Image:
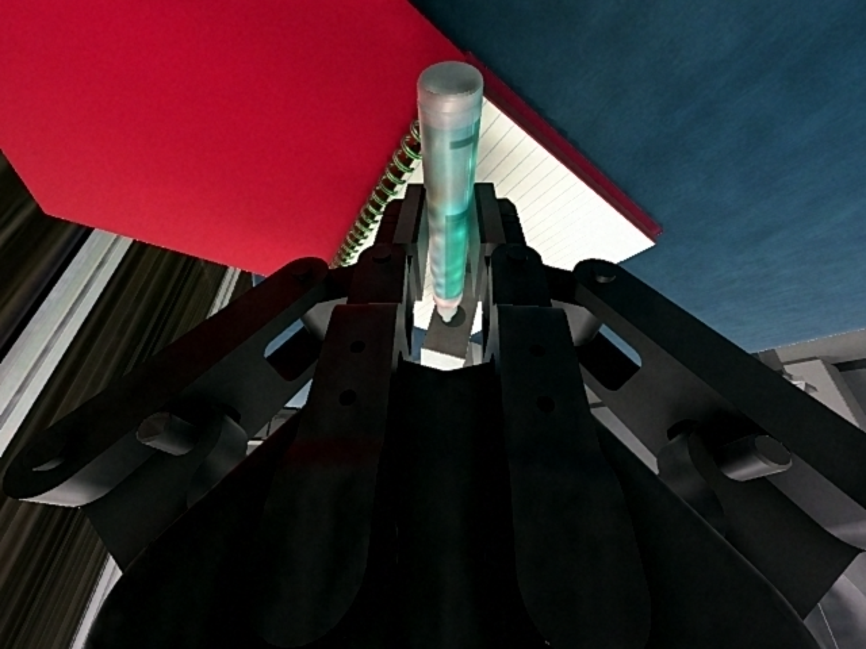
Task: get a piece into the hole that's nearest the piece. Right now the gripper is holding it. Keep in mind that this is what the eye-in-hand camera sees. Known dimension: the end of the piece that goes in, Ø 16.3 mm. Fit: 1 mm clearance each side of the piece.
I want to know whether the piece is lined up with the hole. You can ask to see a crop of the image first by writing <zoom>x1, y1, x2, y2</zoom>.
<zoom>380, 230, 520, 370</zoom>
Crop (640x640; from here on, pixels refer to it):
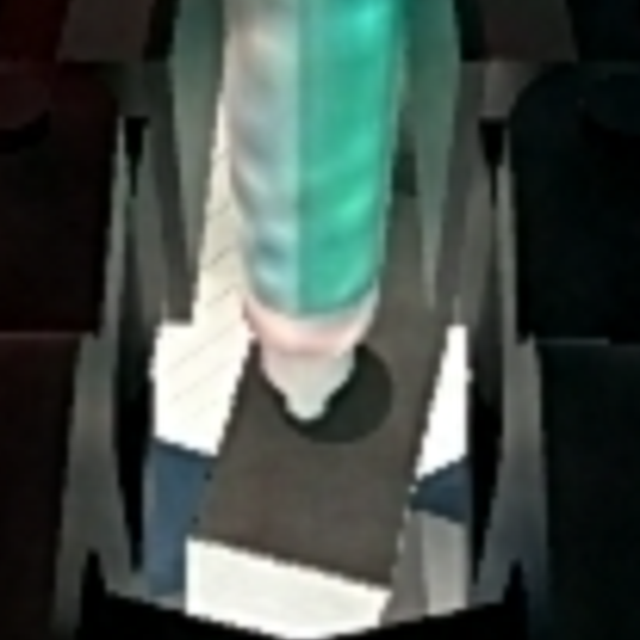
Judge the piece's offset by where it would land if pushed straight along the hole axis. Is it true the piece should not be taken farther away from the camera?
No
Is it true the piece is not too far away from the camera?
Yes
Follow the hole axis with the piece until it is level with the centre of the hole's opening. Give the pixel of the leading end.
(303, 438)
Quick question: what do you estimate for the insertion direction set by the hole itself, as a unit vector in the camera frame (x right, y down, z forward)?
[-0.04, 0.43, 0.90]
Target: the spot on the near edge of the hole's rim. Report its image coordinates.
(322, 442)
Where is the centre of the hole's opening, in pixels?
(333, 388)
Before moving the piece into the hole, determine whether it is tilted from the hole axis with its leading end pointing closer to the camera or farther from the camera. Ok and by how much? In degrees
0°
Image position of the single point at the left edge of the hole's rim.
(273, 377)
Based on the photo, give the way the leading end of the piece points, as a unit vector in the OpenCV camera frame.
[0.04, 0.44, 0.90]
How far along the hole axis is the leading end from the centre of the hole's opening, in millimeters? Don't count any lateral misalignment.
6.3 mm
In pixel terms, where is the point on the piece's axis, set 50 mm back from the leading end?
(309, 216)
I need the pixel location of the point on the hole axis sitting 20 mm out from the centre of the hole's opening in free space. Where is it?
(347, 322)
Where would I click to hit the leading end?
(306, 420)
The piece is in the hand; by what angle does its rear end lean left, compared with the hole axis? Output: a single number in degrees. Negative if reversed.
4
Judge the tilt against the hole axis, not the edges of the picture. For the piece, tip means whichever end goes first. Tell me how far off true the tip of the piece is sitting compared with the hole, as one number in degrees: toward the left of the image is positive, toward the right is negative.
-4°
